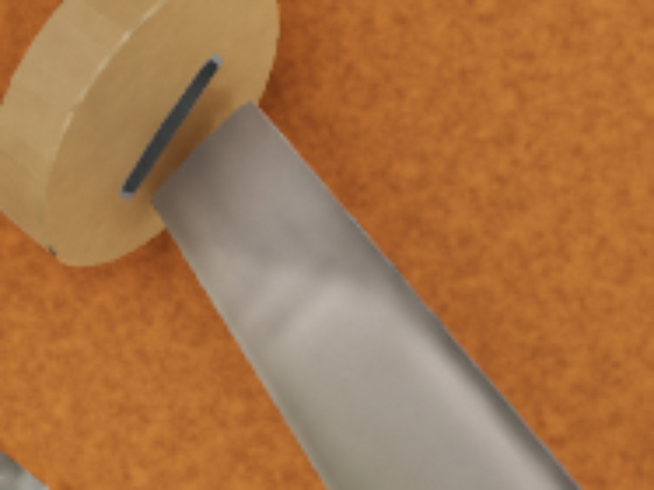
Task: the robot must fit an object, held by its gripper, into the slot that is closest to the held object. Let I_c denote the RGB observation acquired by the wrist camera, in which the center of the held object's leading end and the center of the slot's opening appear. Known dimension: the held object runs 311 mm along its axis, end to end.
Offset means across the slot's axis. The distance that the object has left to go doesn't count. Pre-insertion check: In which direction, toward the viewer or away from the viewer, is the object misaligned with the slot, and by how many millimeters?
Away from the viewer, 11 mm
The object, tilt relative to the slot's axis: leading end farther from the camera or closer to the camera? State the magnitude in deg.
26.0° farther
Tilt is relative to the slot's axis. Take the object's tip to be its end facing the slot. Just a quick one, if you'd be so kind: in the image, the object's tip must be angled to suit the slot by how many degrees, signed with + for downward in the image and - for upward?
+12.4°
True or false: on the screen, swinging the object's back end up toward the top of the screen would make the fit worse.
False
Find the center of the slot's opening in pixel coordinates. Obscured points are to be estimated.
(169, 127)
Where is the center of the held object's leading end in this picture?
(202, 154)
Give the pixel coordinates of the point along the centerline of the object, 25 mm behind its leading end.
(255, 229)
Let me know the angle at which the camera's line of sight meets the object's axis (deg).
41.6
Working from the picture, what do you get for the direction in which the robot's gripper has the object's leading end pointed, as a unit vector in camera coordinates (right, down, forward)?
[-0.35, -0.60, 0.72]
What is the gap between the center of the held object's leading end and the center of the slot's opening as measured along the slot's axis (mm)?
4
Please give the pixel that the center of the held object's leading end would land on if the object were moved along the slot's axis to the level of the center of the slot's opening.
(188, 144)
